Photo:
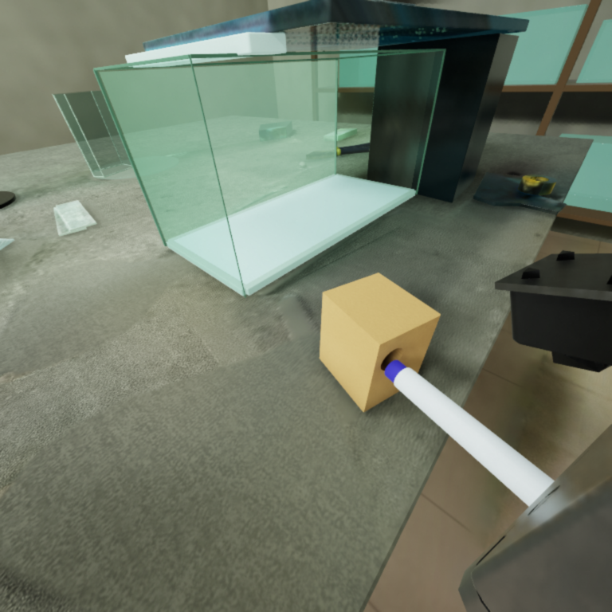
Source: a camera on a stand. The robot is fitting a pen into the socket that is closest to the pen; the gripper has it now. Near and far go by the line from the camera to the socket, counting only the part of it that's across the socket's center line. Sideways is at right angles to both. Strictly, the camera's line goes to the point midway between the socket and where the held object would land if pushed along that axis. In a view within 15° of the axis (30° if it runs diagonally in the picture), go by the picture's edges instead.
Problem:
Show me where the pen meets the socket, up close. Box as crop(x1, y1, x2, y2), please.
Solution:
crop(330, 330, 450, 450)
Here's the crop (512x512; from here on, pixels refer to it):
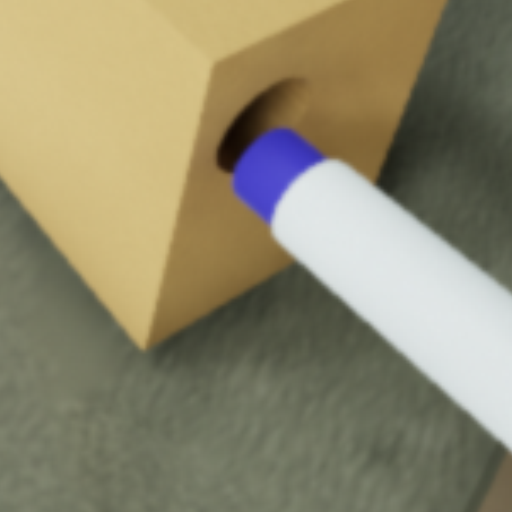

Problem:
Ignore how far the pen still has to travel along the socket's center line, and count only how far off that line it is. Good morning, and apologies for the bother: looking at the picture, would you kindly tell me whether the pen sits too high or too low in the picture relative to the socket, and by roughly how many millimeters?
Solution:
Too low, by 4 mm

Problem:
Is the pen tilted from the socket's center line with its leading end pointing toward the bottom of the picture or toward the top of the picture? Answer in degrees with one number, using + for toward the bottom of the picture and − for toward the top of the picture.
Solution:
+3

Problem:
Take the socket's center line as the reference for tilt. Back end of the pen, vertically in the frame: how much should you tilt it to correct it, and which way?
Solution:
3°, down

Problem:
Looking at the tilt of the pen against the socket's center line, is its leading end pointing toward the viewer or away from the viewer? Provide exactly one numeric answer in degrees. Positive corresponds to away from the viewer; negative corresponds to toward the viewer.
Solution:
+6

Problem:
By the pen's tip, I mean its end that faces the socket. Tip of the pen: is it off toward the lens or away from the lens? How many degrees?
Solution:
Away from the lens, 6°

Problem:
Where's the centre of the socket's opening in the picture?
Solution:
(264, 125)

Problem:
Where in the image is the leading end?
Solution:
(263, 161)

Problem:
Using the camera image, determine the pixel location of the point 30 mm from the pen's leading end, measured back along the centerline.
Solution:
(457, 326)

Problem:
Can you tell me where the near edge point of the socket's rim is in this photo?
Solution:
(244, 106)

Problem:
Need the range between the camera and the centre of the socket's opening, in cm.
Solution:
16.8 cm

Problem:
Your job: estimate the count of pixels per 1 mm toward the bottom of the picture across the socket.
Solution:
7.6

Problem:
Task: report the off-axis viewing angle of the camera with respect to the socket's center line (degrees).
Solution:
67 degrees

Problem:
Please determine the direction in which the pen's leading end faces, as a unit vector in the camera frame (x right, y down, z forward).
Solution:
[-0.49, -0.45, 0.75]

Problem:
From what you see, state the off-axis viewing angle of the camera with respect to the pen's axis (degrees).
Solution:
62 degrees

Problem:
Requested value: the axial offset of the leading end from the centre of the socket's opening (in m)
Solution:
0.004 m
